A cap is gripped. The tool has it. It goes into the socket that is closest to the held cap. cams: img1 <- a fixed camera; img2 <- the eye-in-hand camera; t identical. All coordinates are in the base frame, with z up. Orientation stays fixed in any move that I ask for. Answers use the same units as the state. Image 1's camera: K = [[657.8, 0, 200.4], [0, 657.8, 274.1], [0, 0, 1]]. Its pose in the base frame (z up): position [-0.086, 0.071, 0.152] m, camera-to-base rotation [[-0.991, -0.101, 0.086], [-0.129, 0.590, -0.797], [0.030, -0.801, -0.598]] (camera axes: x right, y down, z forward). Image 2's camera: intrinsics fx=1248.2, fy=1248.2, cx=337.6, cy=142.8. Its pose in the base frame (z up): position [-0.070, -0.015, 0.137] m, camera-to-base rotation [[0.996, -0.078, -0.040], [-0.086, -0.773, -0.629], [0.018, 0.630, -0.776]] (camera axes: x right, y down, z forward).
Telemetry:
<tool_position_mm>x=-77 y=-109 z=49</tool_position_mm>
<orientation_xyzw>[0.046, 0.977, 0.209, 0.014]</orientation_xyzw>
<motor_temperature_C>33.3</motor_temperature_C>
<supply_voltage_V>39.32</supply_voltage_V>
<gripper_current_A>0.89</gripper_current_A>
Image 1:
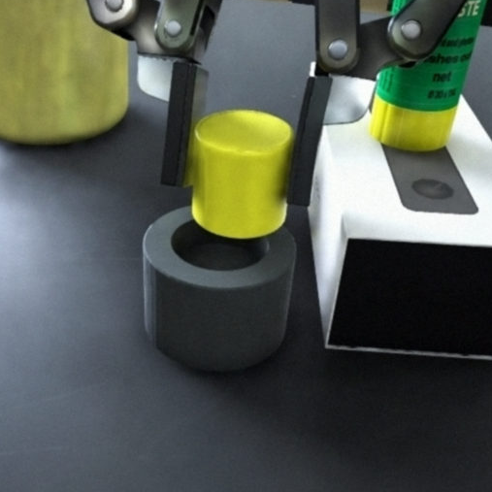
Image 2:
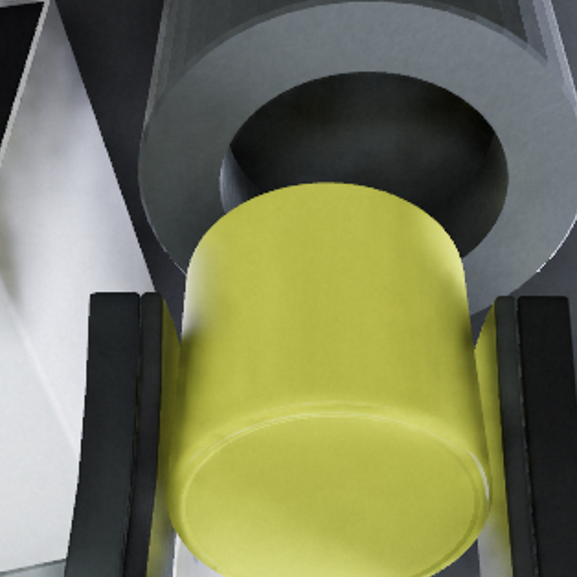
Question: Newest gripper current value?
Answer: 0.89 A
